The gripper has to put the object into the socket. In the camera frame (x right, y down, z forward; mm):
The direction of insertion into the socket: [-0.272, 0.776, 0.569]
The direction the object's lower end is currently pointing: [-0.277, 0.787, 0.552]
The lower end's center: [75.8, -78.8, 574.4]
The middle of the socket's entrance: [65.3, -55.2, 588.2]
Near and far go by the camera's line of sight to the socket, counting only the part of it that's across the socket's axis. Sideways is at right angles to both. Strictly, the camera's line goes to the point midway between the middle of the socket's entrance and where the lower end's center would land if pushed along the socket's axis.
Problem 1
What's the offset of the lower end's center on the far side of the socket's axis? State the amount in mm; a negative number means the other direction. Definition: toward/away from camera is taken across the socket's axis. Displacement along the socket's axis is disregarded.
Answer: +3.4

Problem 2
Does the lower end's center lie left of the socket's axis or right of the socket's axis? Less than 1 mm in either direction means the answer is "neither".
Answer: Right

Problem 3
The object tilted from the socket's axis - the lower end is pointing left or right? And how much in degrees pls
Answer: 0°

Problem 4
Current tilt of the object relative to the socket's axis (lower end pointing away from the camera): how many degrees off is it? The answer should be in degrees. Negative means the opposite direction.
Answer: -1
